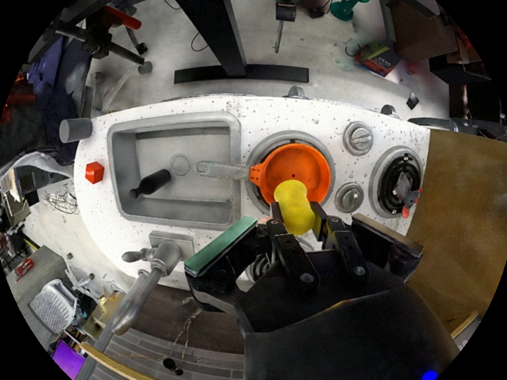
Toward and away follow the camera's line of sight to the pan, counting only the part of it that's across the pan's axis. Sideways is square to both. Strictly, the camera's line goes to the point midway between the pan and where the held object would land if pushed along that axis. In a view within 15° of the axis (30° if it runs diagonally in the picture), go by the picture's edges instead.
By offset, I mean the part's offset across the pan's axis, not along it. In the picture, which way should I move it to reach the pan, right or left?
right
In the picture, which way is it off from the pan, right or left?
left
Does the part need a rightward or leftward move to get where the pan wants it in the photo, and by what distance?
Rightward, 12.5 mm
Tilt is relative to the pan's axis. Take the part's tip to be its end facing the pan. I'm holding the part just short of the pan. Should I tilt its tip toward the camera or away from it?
Away from the camera.
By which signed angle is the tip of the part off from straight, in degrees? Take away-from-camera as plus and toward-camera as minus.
-15°
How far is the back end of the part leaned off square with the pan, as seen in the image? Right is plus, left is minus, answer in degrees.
-8°
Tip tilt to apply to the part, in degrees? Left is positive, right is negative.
+8°
